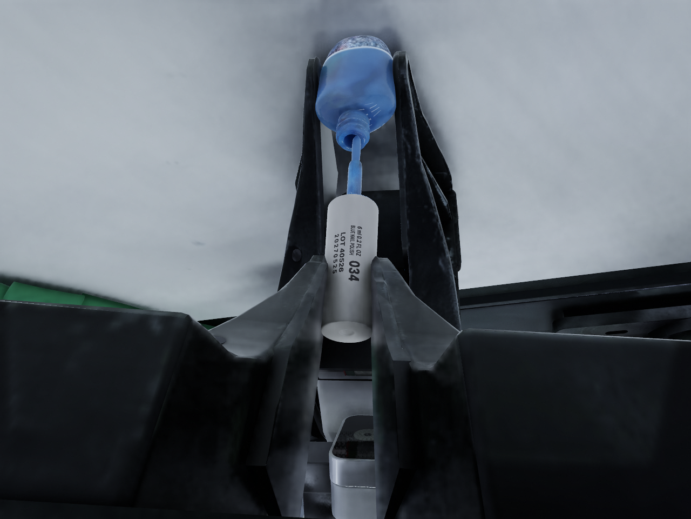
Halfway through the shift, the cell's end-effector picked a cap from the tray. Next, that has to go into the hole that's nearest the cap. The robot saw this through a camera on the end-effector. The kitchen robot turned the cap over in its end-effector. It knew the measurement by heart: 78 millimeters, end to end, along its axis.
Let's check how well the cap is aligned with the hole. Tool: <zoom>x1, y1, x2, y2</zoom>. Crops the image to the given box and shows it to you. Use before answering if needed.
<zoom>300, 100, 410, 210</zoom>
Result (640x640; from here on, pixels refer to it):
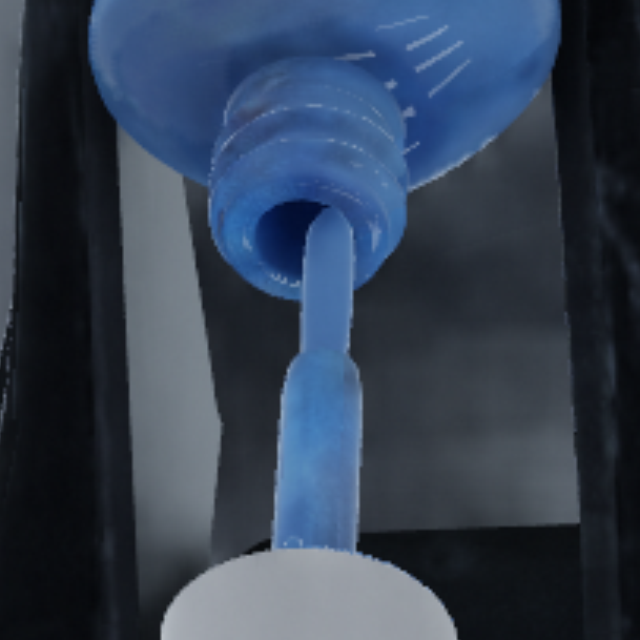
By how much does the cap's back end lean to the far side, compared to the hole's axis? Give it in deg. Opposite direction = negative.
+1.0
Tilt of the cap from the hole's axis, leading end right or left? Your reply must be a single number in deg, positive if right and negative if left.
-0.6
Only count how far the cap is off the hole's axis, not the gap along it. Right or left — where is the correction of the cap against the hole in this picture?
Left
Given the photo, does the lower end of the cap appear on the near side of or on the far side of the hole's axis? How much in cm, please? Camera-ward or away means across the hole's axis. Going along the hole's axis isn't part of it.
Near side, 0.24 cm
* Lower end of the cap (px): [331, 215]
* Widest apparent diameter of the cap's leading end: 44 px
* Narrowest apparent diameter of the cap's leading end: 33 px
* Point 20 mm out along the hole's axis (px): [286, 473]
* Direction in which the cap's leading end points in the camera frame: [0.05, -0.84, 0.54]
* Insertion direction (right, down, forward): [0.06, -0.83, 0.56]
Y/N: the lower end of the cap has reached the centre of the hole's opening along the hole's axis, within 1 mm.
Yes
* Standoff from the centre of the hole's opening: 0.02 cm
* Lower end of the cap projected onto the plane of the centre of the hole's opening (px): [331, 213]
